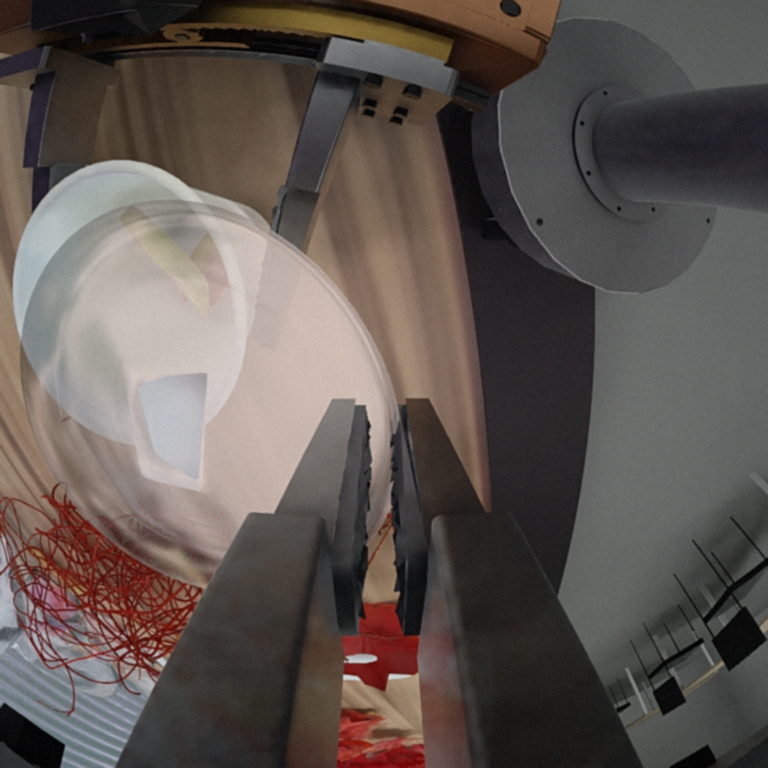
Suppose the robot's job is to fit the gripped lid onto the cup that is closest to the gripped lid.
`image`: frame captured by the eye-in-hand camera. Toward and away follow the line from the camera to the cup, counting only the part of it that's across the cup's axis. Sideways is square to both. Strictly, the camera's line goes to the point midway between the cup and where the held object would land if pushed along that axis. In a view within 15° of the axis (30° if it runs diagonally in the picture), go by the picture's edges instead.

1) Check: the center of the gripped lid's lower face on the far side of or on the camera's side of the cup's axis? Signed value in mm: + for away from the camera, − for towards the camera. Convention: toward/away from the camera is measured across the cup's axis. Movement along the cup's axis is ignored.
-4.9
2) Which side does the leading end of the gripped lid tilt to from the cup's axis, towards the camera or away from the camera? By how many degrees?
towards, 1°
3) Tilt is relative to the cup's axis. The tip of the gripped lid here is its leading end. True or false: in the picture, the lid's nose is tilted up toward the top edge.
False
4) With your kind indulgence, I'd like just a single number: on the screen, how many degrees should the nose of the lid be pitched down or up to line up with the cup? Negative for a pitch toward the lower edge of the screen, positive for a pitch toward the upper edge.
+6°
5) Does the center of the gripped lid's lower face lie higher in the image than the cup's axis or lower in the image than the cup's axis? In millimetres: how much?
lower, 30.7 mm
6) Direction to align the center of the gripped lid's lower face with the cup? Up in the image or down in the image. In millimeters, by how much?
up, 30.7 mm
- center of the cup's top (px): (105, 318)
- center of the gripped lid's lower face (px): (190, 420)
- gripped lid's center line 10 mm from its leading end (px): (169, 443)
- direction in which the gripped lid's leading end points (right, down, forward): [-0.01, -0.37, 0.93]
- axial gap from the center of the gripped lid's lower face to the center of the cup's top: 5.3 mm
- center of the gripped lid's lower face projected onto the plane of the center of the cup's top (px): (198, 408)
